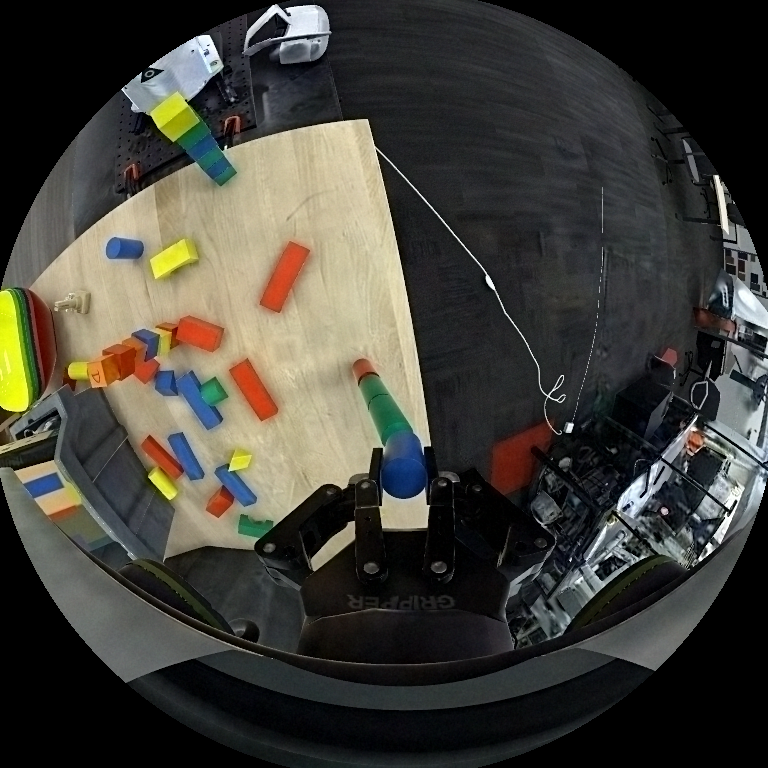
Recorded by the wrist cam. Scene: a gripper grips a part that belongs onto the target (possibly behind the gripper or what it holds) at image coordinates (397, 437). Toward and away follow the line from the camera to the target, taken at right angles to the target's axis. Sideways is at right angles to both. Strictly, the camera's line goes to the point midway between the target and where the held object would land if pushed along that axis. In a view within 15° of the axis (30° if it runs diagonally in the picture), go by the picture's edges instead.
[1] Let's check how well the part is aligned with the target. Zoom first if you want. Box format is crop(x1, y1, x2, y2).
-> crop(350, 370, 490, 510)
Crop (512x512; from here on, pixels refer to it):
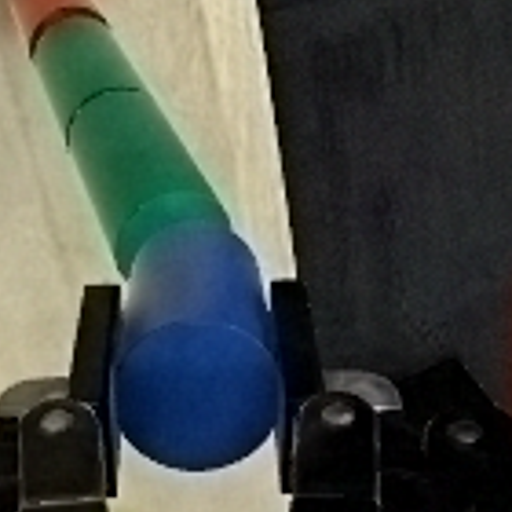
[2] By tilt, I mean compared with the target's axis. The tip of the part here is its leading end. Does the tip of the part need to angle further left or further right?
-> Further left
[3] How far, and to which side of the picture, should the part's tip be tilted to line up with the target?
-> 9° to the left
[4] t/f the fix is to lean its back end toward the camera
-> false
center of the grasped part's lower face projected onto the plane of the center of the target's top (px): (176, 246)
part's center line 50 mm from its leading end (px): (197, 376)
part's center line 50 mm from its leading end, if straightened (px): (272, 428)
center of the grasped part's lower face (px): (195, 282)
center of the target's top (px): (174, 245)
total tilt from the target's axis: 23°
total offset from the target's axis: 0 mm
